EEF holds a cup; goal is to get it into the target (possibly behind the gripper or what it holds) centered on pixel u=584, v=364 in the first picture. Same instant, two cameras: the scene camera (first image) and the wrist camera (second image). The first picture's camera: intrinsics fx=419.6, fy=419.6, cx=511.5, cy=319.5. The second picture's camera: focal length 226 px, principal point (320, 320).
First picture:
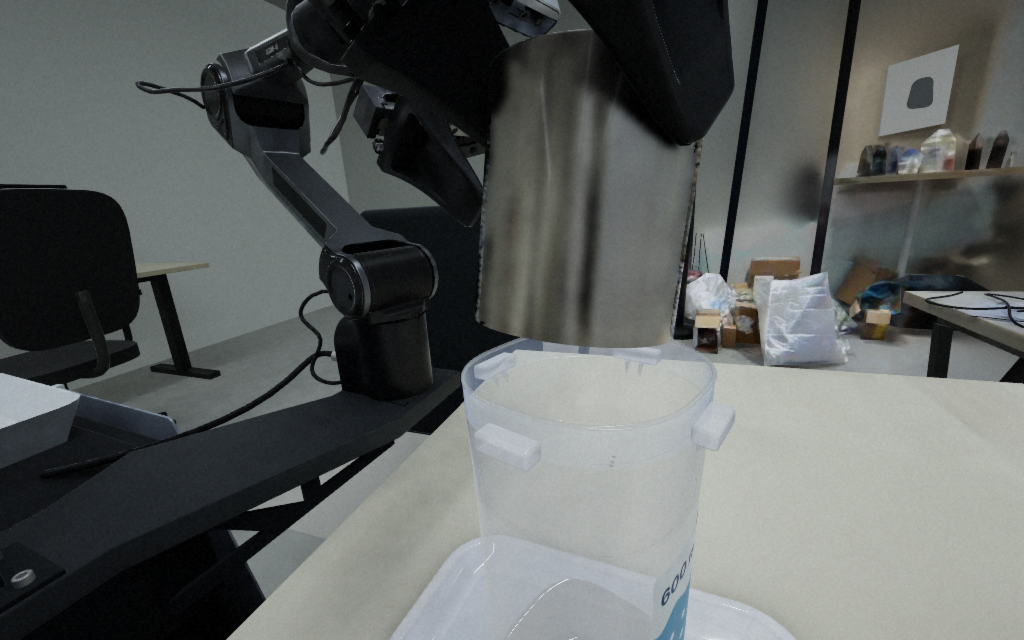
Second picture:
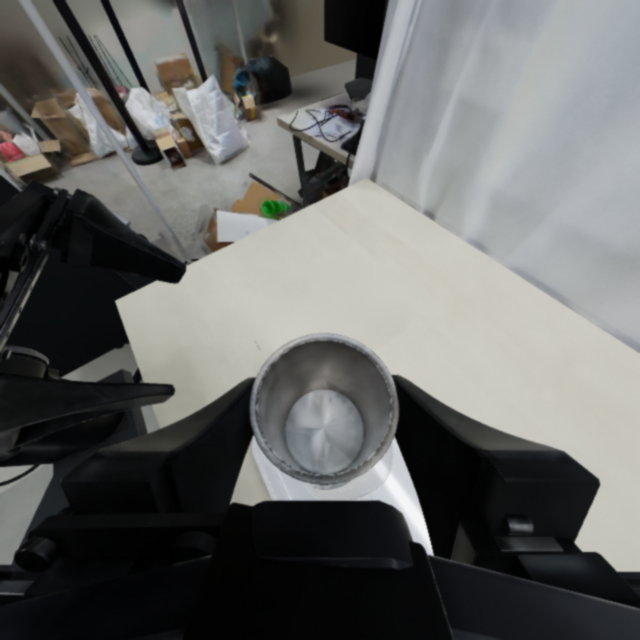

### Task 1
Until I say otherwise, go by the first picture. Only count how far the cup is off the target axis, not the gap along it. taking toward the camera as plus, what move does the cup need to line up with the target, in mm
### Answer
+12.9 mm
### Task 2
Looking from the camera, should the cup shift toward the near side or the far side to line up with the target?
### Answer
Near side
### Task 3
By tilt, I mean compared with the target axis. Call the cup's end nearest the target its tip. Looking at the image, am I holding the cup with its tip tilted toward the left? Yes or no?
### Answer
Yes
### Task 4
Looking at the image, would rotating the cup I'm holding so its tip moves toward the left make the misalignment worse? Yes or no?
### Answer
Yes
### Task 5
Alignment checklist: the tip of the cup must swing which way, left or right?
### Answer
right
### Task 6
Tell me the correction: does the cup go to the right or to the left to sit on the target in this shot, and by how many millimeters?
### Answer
To the right, 4.5 millimeters
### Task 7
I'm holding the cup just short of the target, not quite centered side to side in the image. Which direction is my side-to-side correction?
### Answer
Rightward.
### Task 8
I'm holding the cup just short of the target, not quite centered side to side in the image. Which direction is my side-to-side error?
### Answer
Leftward.
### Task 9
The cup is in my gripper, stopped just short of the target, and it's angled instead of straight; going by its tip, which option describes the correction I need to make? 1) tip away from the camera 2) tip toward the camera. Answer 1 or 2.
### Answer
1
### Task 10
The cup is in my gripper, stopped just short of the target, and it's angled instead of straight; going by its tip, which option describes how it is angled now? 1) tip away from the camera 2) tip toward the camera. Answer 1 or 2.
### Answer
2
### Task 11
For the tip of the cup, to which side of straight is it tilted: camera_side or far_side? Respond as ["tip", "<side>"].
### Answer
["tip", "camera_side"]
